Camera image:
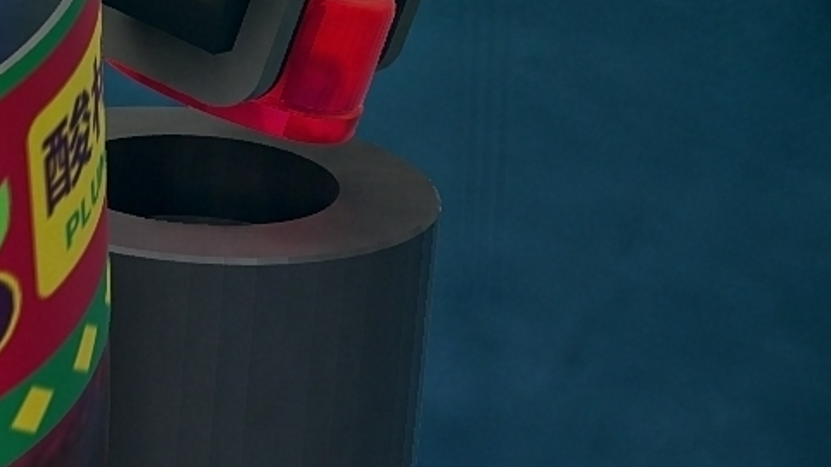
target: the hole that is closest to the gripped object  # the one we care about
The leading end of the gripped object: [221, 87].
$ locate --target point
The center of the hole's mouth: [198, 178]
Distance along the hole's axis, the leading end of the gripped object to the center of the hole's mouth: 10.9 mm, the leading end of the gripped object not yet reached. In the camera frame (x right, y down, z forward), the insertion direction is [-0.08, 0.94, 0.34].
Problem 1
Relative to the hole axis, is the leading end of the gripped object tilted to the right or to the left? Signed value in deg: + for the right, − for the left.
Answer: -16
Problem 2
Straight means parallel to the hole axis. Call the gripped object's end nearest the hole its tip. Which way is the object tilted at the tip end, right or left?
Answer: Left
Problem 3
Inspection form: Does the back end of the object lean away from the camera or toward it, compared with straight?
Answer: The back end leans 3° away from the camera.
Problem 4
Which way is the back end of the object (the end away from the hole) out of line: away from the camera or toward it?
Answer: Away from the camera
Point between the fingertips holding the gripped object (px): [253, 6]
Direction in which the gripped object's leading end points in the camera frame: [-0.35, 0.89, 0.28]
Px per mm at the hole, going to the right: 8.9
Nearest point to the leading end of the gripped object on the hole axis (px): [205, 85]
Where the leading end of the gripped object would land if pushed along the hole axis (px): [214, 180]
